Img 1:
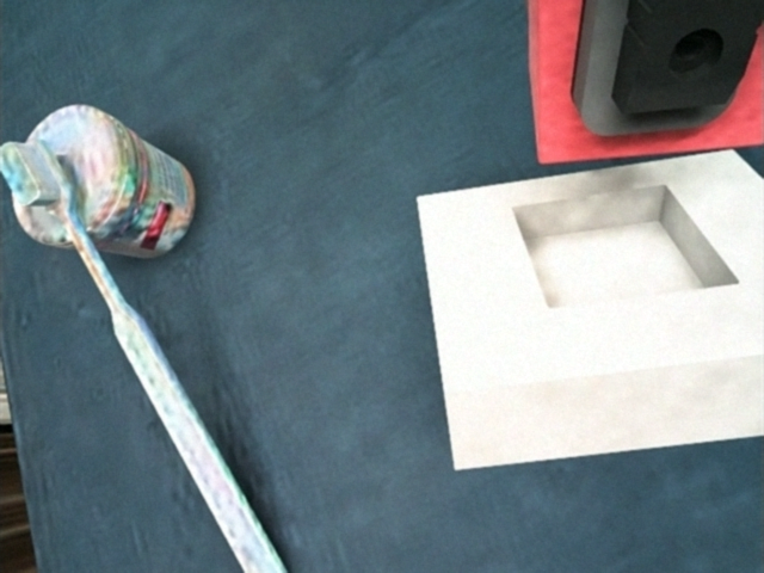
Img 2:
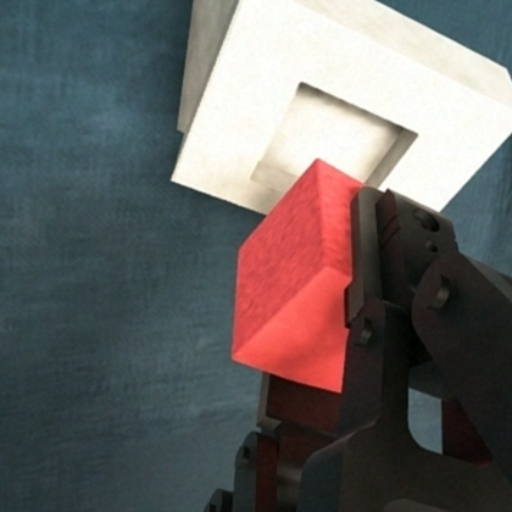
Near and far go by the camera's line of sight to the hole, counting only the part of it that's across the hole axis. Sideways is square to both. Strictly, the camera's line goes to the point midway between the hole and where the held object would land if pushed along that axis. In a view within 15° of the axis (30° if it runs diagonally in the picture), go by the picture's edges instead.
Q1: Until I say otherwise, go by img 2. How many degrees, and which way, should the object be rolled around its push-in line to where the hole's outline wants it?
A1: 10° counterclockwise.
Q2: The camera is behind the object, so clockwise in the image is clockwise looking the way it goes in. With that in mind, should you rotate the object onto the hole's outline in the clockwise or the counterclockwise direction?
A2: Rotate it in the counterclockwise direction.
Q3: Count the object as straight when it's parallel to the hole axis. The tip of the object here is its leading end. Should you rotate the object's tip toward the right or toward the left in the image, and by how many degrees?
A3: Toward the right, 4°
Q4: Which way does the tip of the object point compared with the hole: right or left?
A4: Left
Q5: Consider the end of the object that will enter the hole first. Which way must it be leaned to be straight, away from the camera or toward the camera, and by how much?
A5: Toward the camera, 2°
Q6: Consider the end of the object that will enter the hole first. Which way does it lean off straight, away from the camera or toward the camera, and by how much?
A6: Away from the camera, 2°
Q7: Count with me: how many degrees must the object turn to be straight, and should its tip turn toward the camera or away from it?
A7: 2 degrees, toward the camera.
